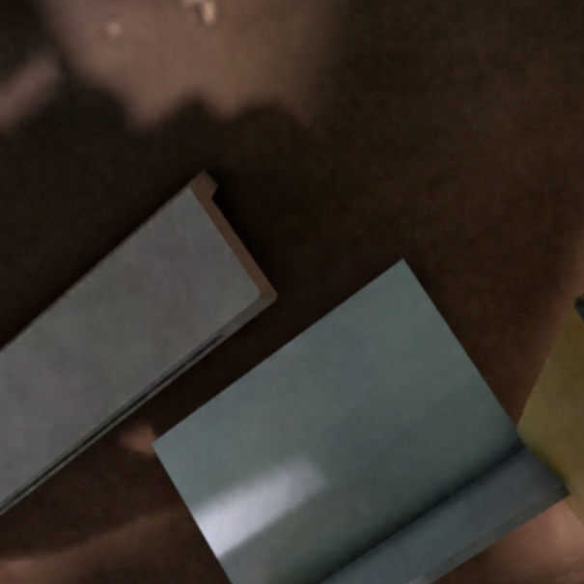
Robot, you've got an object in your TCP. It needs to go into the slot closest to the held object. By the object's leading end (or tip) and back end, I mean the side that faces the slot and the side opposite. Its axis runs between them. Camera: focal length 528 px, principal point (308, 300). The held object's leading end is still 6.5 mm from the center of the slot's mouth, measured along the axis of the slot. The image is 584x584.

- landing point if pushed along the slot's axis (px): (253, 324)
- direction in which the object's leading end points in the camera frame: [-0.58, -0.81, 0.11]

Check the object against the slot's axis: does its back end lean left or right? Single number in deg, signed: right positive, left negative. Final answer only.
+2

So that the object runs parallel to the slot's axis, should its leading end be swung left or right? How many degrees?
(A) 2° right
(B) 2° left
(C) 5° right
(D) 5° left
A
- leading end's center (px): (273, 354)

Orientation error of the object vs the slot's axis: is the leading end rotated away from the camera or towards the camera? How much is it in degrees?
towards, 5°

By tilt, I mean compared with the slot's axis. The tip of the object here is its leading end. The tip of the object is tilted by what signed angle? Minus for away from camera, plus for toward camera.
+5°

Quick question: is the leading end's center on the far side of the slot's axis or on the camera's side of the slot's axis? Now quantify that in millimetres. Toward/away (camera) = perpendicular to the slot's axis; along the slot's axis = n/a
camera's side, 8.5 mm
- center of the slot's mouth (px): (102, 429)

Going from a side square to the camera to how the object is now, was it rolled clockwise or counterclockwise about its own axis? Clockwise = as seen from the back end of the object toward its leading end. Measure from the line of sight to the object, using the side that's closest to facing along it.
counterclockwise
